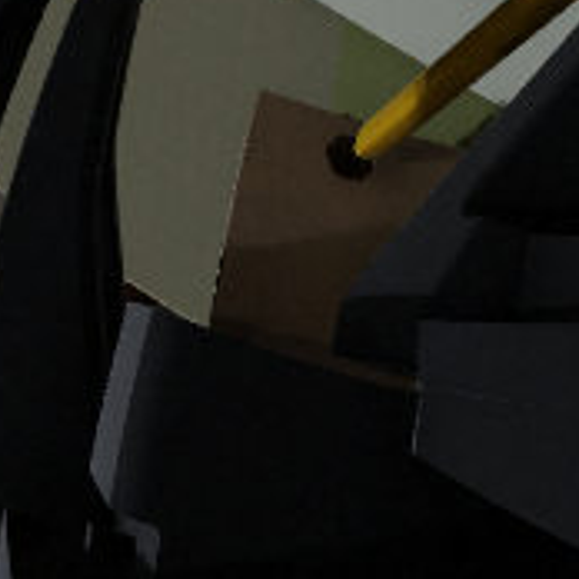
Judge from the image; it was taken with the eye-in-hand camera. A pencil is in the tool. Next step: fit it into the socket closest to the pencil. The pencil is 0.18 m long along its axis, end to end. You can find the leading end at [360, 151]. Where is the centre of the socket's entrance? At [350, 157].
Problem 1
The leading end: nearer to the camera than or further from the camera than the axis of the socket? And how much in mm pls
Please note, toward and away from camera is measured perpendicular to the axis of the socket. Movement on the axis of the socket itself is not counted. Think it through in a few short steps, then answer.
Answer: Leading end at [360, 151], socket at [350, 157]
Gap along the axis ≈ 1.7 mm
Pushed straight in, it lands at [359, 155]
Its miss has a component of 5.1 px further from the camera
Scale that way ≈ 3.88 px/mm
Offset = 5.1 / 3.88 = 1.3 mm
Answer: further, 1.3 mm

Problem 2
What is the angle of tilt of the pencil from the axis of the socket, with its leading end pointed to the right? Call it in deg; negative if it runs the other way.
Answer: -13

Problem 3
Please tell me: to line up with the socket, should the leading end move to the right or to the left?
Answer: left

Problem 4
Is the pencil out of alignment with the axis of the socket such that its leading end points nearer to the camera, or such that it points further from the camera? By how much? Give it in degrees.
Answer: further, 5°
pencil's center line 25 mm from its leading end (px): [415, 104]
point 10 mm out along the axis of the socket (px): [362, 131]
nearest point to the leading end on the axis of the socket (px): [352, 153]
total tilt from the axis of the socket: 14°
